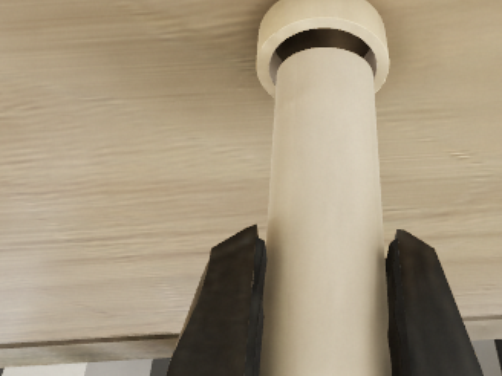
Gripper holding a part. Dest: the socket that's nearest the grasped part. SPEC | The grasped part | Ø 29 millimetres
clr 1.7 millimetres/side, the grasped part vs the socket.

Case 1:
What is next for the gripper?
Tilt the part's back end 8 deg closer to the camera, pivoting on its leading end. Then guide it straight in.
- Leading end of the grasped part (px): (324, 77)
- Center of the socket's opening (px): (323, 69)
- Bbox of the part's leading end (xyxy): [276, 46, 372, 104]
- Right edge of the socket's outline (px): (376, 67)
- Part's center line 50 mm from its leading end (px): (325, 238)
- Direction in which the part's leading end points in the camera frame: [-0.01, -0.80, 0.60]
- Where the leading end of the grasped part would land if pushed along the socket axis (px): (324, 69)
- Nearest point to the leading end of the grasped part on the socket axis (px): (323, 77)
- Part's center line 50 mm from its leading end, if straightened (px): (330, 226)
